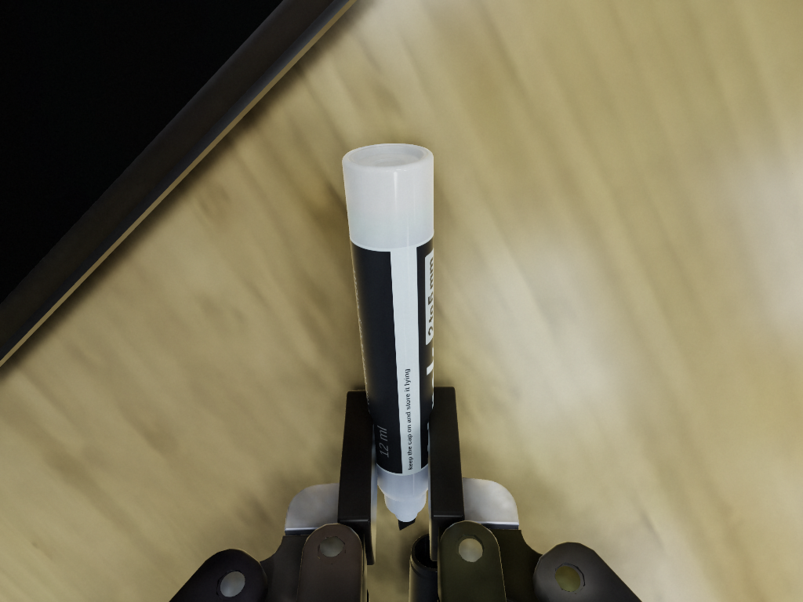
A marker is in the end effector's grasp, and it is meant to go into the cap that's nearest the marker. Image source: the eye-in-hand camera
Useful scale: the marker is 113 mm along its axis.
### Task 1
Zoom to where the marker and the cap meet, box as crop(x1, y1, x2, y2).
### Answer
crop(330, 412, 520, 602)
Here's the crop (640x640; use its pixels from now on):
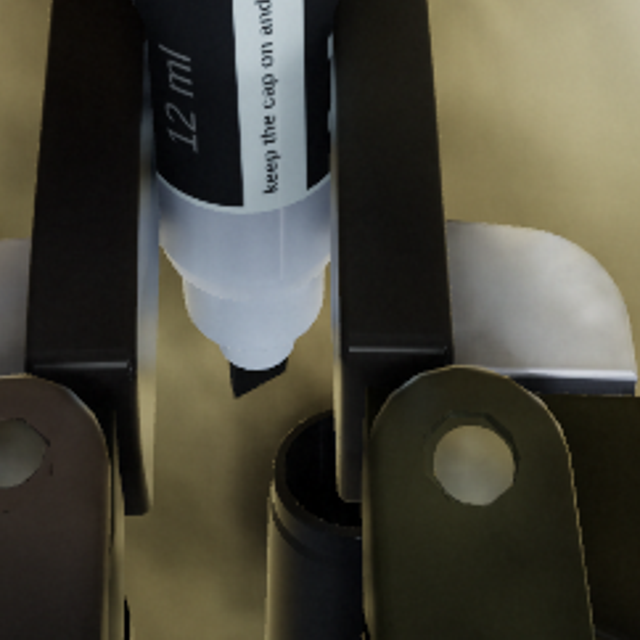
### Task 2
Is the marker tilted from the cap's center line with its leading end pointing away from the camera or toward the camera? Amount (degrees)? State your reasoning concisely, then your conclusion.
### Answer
Leading end at (249, 388)
30 mm back along its center line: (236, 153)
If it were straight, that would be at (231, 105)
The difference has a component of 42.3 px toward the camera
At about 7.27 px/mm, that's 42.3 / 7.27 = 5.8 mm
Its back end leans asin(5.8 / 30) = 11° that way, so its leading end points away from the camera
So: 11° away
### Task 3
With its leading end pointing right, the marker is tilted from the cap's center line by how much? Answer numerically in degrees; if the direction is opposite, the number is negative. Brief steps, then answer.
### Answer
Leading end at (249, 388)
30 mm back along its center line: (236, 153)
If it were straight, that would be at (231, 105)
The difference has a component of 4.1 px right
At about 12.07 px/mm, that's 4.1 / 12.07 = 0.3 mm
Its back end leans asin(0.3 / 30) = 1° that way, so its leading end points left
So: -1
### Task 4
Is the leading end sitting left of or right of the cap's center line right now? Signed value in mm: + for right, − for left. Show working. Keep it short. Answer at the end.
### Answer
Leading end at (249, 388), cap at (357, 467)
Gap along the axis ≈ 4.7 mm
Pushed straight in, it lands at (251, 430)
Its miss has a component of 104.0 px left
Scale that way ≈ 11.18 px/mm
Offset = 104.0 / 11.18 = 9.3 mm
So: -9.3
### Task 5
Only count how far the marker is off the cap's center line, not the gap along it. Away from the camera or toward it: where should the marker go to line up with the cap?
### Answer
Toward it
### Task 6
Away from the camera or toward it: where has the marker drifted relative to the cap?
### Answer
Away from it
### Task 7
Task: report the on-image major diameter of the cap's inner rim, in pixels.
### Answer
147
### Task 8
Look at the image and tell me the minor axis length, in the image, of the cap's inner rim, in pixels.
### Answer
114
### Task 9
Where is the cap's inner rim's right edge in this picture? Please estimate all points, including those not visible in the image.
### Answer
(431, 463)
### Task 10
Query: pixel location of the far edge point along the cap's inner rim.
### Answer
(353, 411)
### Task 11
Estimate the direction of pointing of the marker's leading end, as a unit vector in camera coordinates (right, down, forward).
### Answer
[0.04, 0.86, 0.51]
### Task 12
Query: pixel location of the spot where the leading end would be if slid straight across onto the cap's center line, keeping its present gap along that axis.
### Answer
(356, 424)
